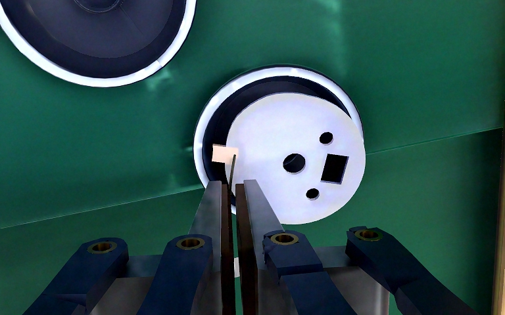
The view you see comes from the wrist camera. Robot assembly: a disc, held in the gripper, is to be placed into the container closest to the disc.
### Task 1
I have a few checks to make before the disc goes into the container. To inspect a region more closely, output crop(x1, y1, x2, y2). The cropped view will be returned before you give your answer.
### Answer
crop(160, 20, 450, 310)
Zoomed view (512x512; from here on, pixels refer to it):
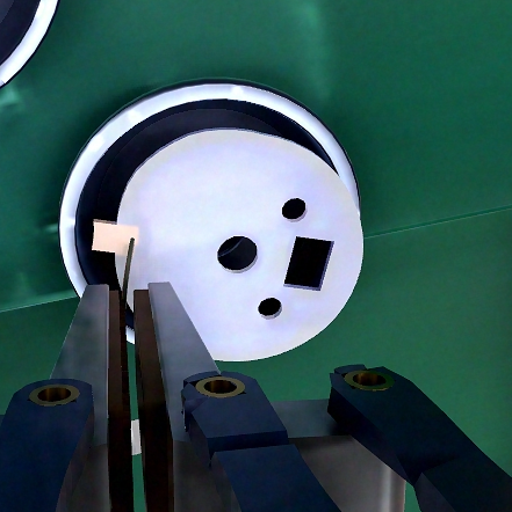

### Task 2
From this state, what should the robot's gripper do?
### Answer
Move the disc 0.2 cm left and 0.4 cm toward the camera. Then slide it straight in.

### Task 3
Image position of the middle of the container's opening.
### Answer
[211, 231]

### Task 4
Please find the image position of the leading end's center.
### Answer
[227, 252]

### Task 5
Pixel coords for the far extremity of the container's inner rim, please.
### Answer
[249, 339]

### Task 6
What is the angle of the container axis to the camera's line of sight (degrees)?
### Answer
25°

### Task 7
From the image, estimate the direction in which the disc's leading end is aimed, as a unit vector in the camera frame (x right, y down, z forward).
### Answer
[-0.07, -0.41, 0.91]

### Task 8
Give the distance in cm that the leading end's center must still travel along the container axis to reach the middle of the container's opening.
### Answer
0.4 cm

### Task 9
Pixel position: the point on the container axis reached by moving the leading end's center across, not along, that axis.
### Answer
[213, 238]

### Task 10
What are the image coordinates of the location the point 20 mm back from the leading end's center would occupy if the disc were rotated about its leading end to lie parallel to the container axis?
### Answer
[243, 296]

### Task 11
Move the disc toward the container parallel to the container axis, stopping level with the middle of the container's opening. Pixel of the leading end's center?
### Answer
[224, 245]
